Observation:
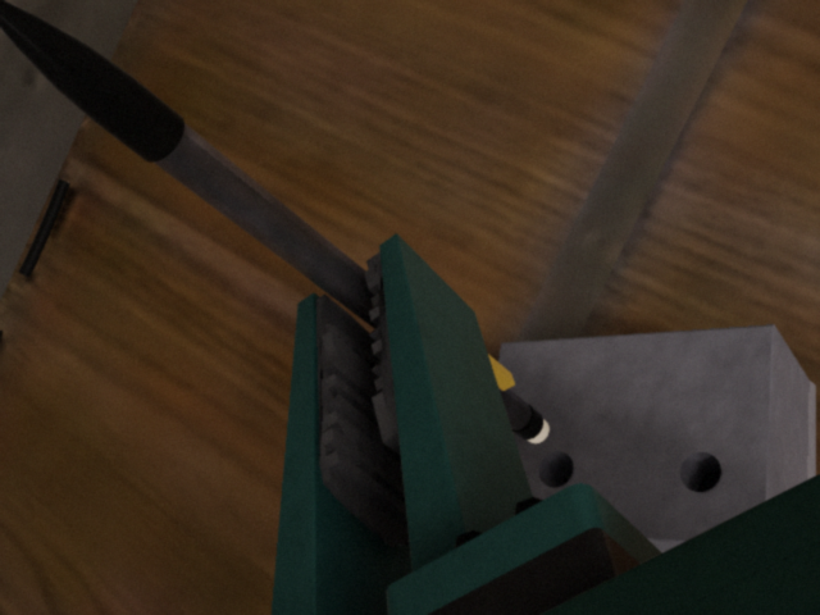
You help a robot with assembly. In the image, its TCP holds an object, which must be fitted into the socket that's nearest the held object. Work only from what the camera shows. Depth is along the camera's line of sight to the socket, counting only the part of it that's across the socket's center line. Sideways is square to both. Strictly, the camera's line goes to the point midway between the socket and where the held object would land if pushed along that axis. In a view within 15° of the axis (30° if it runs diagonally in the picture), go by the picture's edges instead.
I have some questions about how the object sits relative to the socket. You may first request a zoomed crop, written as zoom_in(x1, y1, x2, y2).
zoom_in(480, 380, 610, 510)
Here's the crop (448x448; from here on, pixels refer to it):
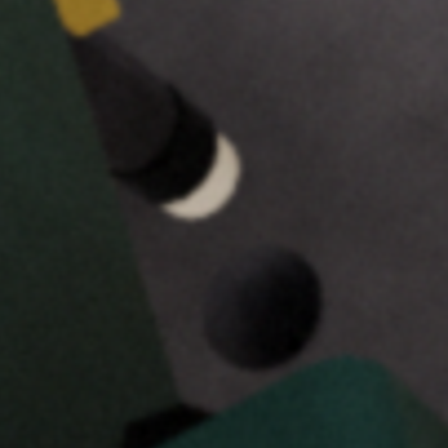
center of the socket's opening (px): [261, 307]
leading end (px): [202, 179]
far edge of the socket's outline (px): [216, 273]
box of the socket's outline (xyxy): [202, 245, 321, 370]
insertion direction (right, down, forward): [0.54, 0.43, 0.72]
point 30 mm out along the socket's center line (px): [56, 161]
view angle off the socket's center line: 31°
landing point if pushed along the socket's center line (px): [264, 226]
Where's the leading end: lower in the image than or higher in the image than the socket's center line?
higher
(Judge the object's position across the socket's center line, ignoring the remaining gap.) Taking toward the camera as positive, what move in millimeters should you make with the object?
4 mm
